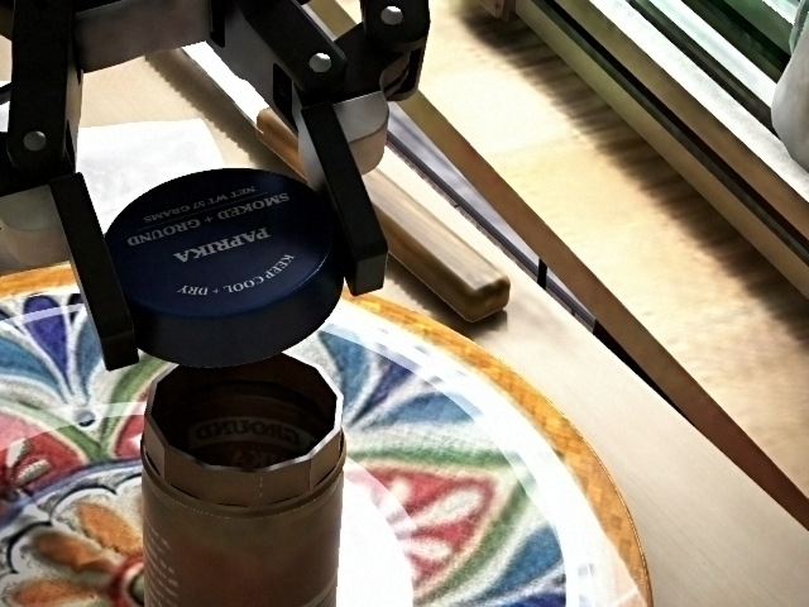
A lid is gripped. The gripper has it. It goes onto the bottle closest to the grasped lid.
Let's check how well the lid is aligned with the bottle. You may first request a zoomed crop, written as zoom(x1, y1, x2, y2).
zoom(0, 150, 400, 550)
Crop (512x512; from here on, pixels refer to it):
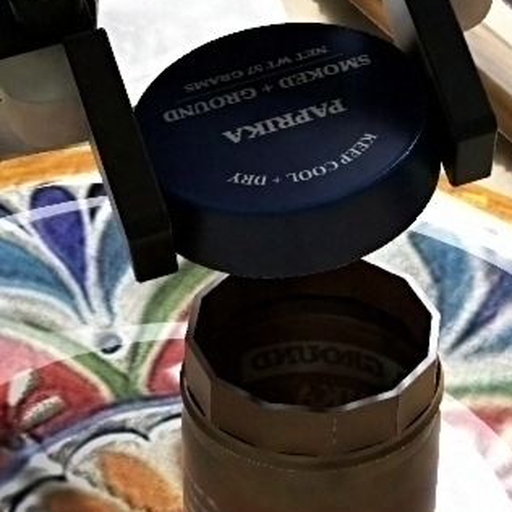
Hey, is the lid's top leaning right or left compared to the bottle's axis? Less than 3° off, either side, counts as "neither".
Left
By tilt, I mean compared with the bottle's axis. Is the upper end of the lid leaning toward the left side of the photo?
Yes
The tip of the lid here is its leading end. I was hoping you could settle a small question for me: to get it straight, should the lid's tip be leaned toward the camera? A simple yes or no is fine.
Yes
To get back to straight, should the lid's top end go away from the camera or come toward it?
Away
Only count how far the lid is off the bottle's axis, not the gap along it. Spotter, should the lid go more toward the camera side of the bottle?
Yes
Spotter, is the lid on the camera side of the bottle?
No
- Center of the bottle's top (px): (313, 325)
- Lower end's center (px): (290, 174)
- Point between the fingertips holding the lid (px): (319, 221)
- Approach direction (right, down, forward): [-0.08, 0.78, 0.62]
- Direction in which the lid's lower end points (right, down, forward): [0.07, 0.75, 0.66]
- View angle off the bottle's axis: 48°
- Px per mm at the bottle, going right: 5.8
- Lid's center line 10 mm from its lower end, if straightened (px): (291, 127)
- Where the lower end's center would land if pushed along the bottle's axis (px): (288, 302)
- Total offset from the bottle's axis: 7.6 mm
